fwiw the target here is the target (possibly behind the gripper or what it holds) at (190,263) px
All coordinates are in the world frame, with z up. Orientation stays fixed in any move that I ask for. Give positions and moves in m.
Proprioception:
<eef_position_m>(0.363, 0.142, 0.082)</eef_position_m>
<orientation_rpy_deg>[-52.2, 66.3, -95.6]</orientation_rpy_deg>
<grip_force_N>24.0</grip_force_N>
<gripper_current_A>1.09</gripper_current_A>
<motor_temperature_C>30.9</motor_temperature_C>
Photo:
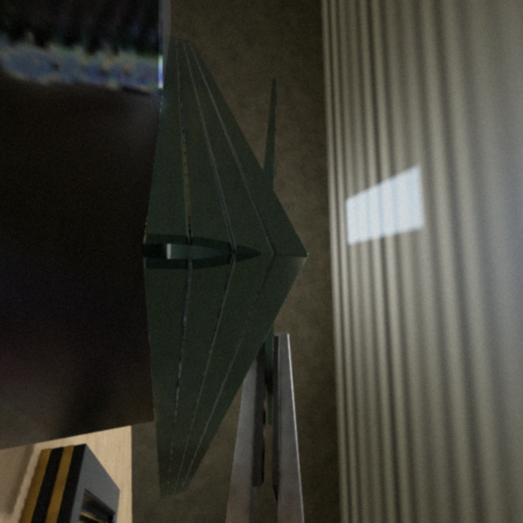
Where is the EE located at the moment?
(0.363, 0.142, 0.082)
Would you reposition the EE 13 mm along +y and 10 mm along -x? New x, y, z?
(0.353, 0.155, 0.082)
